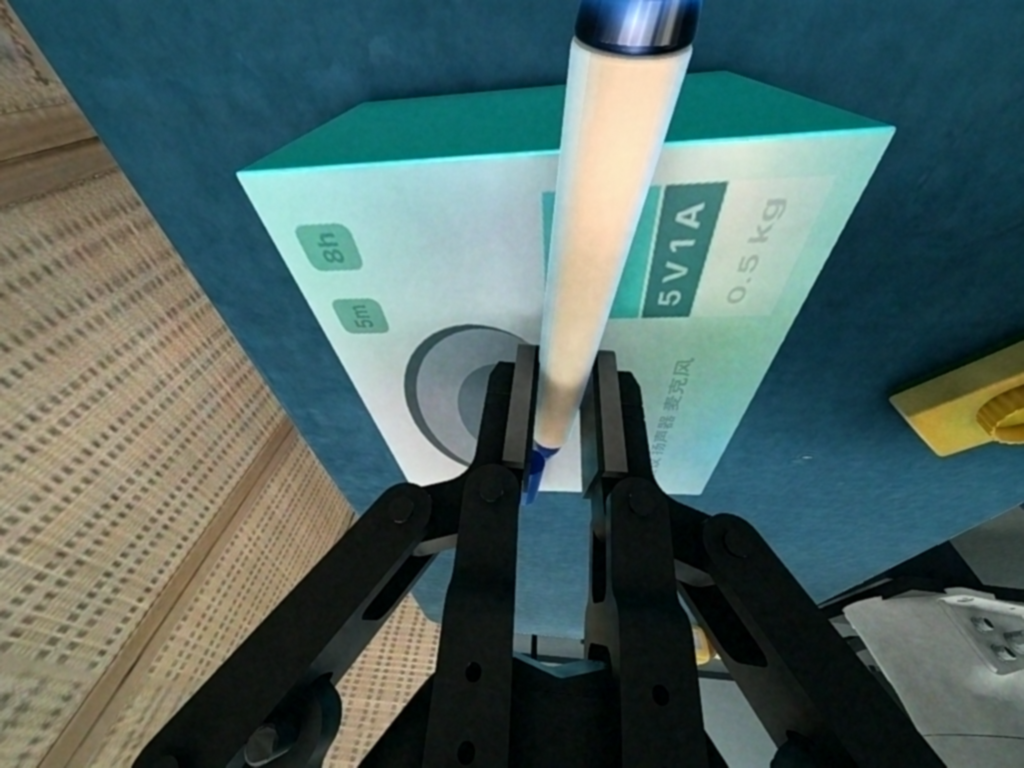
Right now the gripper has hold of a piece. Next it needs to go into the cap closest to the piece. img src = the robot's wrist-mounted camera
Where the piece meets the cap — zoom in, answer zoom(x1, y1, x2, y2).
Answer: zoom(470, 390, 610, 530)
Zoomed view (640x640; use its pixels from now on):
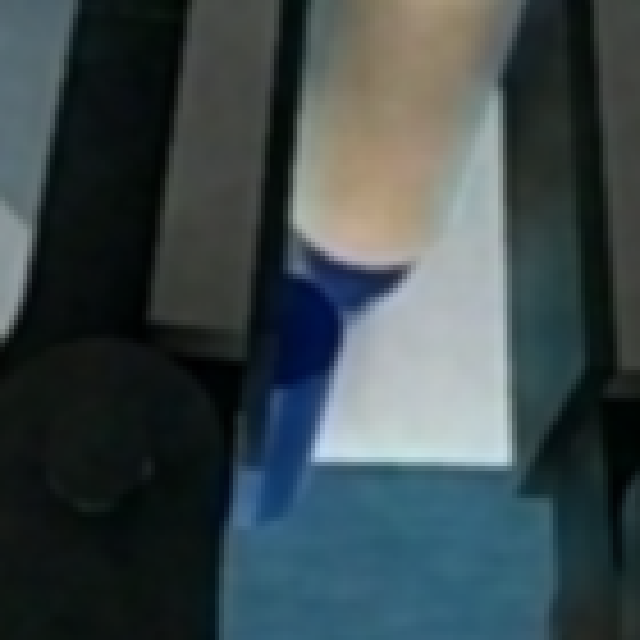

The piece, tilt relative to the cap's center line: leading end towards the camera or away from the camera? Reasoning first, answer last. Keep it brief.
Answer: If it were straight, the piece would be seen about 35° from end-on
It's seen about 23° from end-on
Its rear end leans 35 - 23 = 12° towards the camera, so its leading end points away from the camera
Answer: Away

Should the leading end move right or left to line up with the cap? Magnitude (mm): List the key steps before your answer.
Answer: Leading end at (348, 291), cap at (274, 326)
Gap along the axis ≈ 13.0 mm
Pushed straight in, it lands at (332, 366)
Its miss has a component of 64.9 px right
Scale that way ≈ 10.09 px/mm
Offset = 64.9 / 10.09 = 6.4 mm
Answer: Left, 6.4 mm

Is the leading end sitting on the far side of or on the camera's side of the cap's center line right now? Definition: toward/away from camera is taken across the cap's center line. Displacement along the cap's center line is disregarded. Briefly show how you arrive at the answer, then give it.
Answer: Leading end at (348, 291), cap at (274, 326)
Gap along the axis ≈ 13.0 mm
Pushed straight in, it lands at (332, 366)
Its miss has a component of 27.5 px towards the camera
Scale that way ≈ 8.57 px/mm
Offset = 27.5 / 8.57 = 3.2 mm
Answer: Camera's side

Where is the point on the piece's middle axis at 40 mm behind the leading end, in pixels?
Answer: (393, 77)

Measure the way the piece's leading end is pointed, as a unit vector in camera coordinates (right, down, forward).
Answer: [0.00, 0.55, 0.83]
